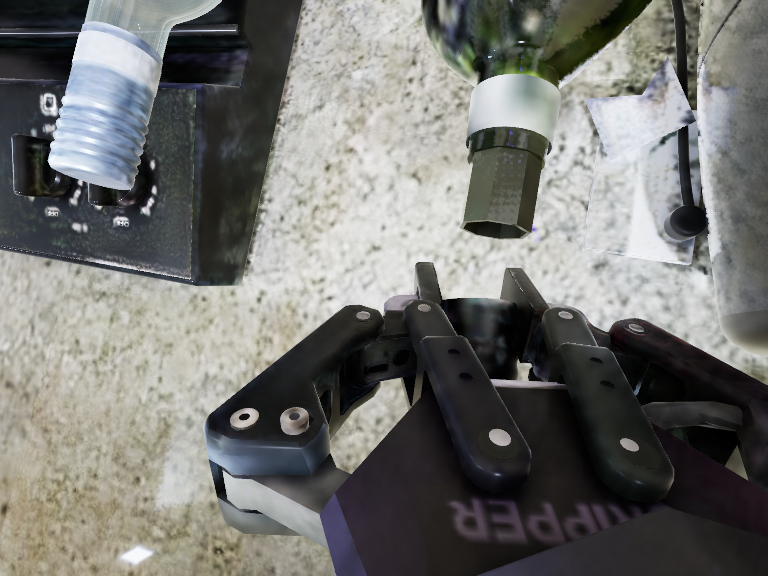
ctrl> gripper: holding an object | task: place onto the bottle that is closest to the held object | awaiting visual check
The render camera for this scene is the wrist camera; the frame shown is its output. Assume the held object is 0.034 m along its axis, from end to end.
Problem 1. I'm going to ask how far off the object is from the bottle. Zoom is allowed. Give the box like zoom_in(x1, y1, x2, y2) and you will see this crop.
zoom_in(360, 180, 560, 380)
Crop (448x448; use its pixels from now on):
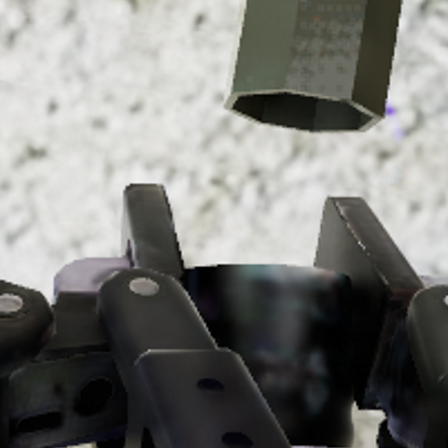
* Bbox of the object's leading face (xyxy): [162, 263, 350, 294]
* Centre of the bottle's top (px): [300, 113]
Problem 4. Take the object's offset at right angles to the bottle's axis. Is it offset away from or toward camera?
Away
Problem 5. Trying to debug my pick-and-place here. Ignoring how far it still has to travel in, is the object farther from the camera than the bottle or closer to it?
Farther
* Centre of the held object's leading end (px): [254, 280]
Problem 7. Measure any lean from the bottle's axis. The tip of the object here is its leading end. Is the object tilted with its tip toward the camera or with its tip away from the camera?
It's tilted 5° with its tip away from the camera.
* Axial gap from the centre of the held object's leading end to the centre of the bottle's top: 27.1 mm
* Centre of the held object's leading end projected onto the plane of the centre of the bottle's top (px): [281, 123]
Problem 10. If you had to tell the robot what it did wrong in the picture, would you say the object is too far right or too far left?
I'd say it's too far left.
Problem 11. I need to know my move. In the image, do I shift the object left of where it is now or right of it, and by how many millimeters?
Right of it, 2.8 mm
